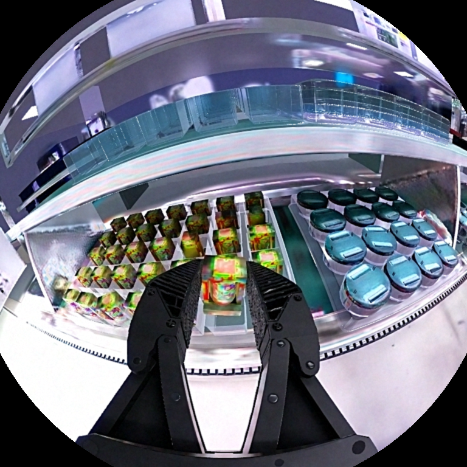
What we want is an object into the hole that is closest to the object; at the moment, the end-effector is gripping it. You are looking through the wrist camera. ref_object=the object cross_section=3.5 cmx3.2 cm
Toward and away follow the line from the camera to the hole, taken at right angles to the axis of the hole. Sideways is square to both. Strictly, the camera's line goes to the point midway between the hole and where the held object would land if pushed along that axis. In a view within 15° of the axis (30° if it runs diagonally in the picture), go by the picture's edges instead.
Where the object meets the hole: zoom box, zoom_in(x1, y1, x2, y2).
zoom_in(180, 240, 280, 340)
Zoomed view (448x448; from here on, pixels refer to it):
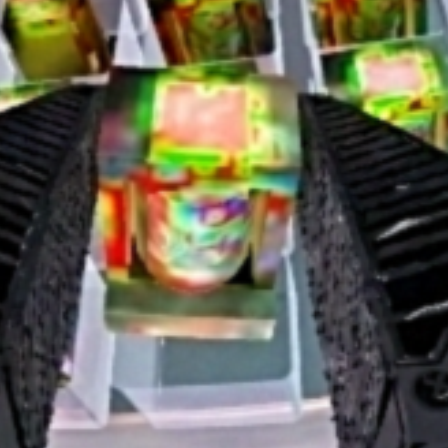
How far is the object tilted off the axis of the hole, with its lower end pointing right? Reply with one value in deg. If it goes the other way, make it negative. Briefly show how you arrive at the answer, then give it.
Lower end at (189, 273)
50 mm back along its center line: (200, 122)
If it were straight, that would be at (126, 123)
The difference has a component of 68.0 px right
At about 6.05 px/mm, that's 68.0 / 6.05 = 11.2 mm
Its top leans asin(11.2 / 50) = 13° that way, so its lower end points left
Answer: -13
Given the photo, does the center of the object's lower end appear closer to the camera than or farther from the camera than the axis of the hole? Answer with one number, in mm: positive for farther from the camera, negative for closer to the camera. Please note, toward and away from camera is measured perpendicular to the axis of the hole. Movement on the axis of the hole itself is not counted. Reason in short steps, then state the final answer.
Lower end at (189, 273), hole at (200, 304)
Gap along the axis ≈ 13.3 mm
Pushed straight in, it lands at (202, 301)
Its miss has a component of 1.3 px farther from the camera
Scale that way ≈ 3.8 px/mm
Offset = 1.3 / 3.8 = 0.3 mm
Answer: 0.3
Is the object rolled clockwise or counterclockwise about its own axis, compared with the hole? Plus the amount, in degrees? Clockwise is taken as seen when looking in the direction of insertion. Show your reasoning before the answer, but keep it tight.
Across its lower end, its midline runs from (128, 269) to (251, 275)
Matched to the hole, that would run from (128, 269) to (251, 275)
So it's rolled about 0°
Answer: 0°
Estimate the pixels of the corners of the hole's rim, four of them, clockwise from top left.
(120, 236), (286, 221), (294, 379), (106, 388)
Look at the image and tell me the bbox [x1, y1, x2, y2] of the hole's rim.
[106, 221, 294, 388]
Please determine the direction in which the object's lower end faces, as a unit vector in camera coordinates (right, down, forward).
[-0.08, 0.78, 0.62]
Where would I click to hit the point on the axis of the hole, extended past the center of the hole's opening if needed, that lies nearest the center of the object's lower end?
(187, 275)
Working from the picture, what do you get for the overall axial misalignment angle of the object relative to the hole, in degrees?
14°
